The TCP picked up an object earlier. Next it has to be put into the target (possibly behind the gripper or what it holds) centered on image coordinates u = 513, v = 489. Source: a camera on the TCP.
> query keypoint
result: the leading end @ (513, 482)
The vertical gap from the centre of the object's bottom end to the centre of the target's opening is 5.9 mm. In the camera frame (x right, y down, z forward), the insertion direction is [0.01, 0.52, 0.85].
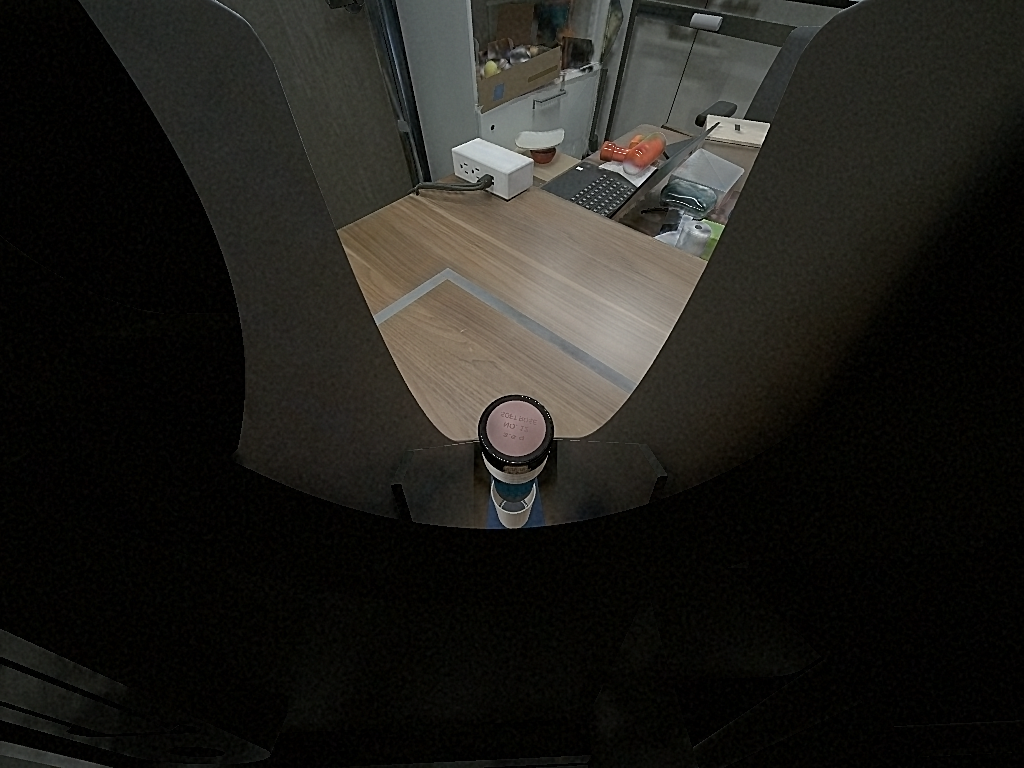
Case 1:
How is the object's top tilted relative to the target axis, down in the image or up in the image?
Down
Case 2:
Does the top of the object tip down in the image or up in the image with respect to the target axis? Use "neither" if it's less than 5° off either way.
neither
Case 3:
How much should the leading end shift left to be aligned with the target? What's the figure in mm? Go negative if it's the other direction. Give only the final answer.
0.2
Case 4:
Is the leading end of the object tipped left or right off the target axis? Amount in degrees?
1° left
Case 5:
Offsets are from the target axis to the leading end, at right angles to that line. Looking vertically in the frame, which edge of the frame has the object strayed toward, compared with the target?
The top edge
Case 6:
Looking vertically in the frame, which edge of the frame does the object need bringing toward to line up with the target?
The bottom edge
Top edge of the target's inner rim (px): (513, 468)
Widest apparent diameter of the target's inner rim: 43 px
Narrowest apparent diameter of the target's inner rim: 42 px
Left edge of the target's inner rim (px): (492, 489)
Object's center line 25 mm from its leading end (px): (514, 466)
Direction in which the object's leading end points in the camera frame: [0.00, 0.50, 0.87]
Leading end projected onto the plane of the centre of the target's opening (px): (513, 485)
